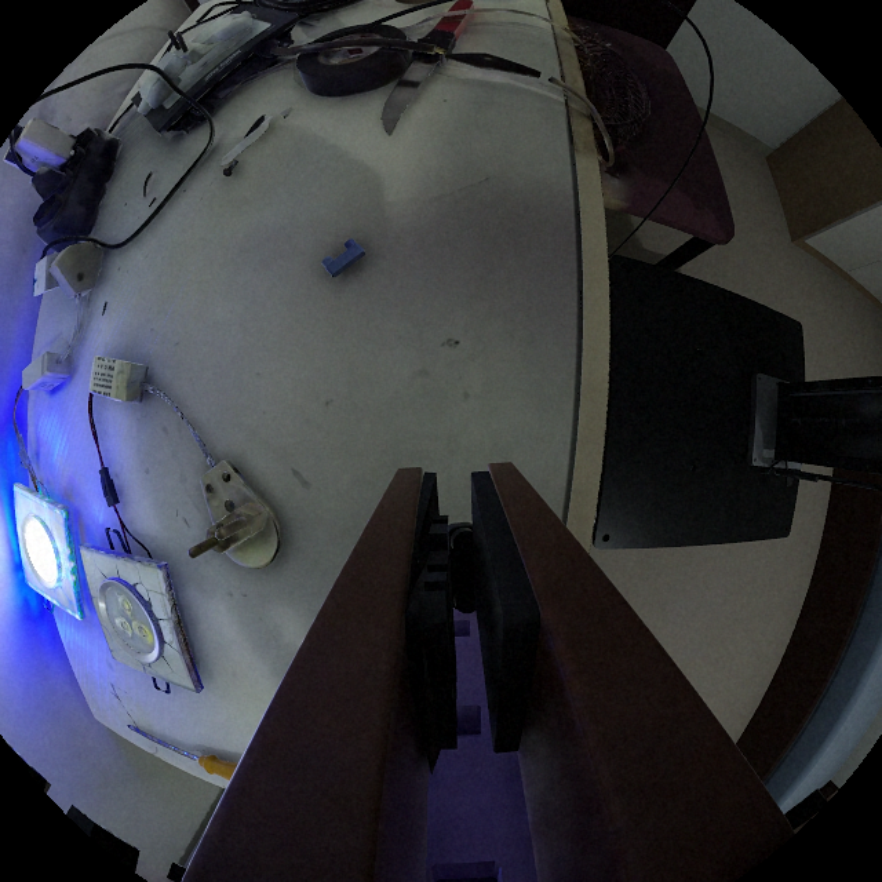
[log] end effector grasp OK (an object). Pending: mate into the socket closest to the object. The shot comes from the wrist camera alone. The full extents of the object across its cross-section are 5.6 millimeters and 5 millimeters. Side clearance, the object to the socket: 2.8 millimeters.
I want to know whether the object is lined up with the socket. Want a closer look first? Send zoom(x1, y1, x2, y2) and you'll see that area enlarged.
zoom(260, 480, 620, 840)
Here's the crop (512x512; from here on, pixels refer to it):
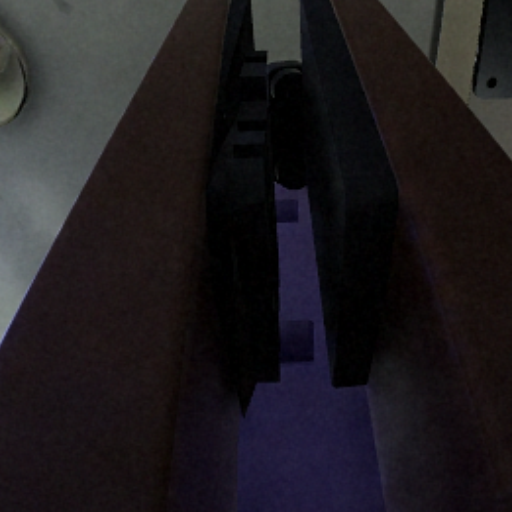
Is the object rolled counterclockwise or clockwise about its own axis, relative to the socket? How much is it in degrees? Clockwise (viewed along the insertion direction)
11° counterclockwise
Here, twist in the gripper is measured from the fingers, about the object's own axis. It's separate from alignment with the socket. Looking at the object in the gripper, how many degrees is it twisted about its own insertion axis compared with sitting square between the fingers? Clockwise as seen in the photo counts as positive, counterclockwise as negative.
-11°
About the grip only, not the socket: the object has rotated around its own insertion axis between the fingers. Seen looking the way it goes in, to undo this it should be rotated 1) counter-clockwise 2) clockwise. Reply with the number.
2
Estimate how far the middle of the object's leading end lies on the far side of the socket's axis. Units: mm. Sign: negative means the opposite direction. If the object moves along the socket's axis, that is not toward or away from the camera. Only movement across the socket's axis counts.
-2
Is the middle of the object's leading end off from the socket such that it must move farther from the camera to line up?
Yes
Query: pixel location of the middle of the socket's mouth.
(282, 341)
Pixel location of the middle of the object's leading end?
(291, 182)
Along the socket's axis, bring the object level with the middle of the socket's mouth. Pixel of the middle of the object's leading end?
(296, 348)
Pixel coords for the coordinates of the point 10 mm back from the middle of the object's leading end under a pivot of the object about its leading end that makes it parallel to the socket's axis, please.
(289, 116)
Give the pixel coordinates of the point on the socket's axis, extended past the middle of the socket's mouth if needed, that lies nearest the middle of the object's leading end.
(275, 177)
